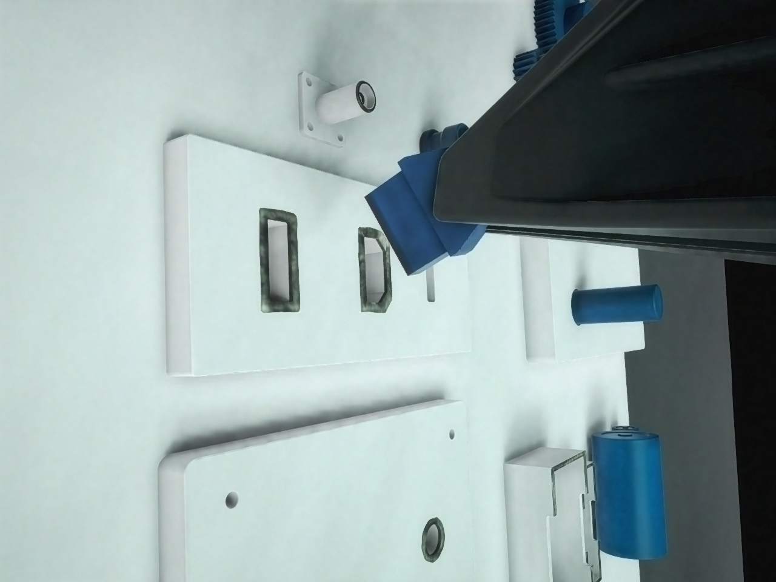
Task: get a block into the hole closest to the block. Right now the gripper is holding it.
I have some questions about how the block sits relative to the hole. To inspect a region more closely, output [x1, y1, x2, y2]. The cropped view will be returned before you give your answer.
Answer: [240, 140, 480, 380]
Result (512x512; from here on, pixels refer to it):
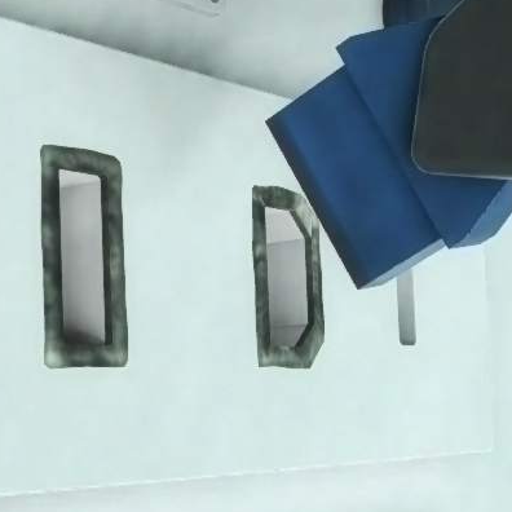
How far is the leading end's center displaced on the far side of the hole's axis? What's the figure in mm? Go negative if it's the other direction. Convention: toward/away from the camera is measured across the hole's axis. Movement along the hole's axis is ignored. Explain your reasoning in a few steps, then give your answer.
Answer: Leading end at [324, 204], hole at [86, 257]
Gap along the axis ≈ 32.6 mm
Pushed straight in, it lands at [82, 242]
Its miss has a component of 1.2 px to the near side
Scale that way ≈ 6.55 px/mm
Offset = 1.2 / 6.55 = 0.2 mm
=> -0.2
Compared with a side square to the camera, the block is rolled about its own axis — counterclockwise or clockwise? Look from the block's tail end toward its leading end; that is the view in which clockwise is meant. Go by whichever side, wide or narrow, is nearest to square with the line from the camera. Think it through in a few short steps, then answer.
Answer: Across its leading end, its midline runs from [279, 122] to [370, 287]
Square to the camera, that would run from [271, 123] to [377, 284]
So it's rolled about 12° clockwise
=> clockwise
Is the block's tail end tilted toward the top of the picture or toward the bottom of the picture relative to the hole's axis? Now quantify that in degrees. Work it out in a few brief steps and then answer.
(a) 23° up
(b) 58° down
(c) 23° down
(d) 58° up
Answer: Leading end at [324, 204]
10 mm back along its center line: [409, 148]
If it were straight, that would be at [414, 189]
The difference has a component of 42.4 px toward the top of the picture
At about 11.01 px/mm, that's 42.4 / 11.01 = 3.9 mm
Its tail end leans asin(3.9 / 10) = 23° that way, so its leading end points toward the bottom of the picture
=> a
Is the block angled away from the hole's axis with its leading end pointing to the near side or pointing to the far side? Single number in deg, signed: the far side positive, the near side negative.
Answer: -11
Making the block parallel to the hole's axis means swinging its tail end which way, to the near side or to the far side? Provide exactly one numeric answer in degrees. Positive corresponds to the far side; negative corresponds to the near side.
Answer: -11
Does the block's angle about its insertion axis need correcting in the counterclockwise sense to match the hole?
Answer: No.
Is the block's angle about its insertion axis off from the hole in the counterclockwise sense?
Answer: Yes.
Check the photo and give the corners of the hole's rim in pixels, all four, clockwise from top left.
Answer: [58, 165], [107, 174], [113, 346], [63, 344]
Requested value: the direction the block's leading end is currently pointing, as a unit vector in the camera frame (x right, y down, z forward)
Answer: [-0.78, 0.48, 0.41]
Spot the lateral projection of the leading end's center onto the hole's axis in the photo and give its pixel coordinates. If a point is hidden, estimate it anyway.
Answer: [328, 220]
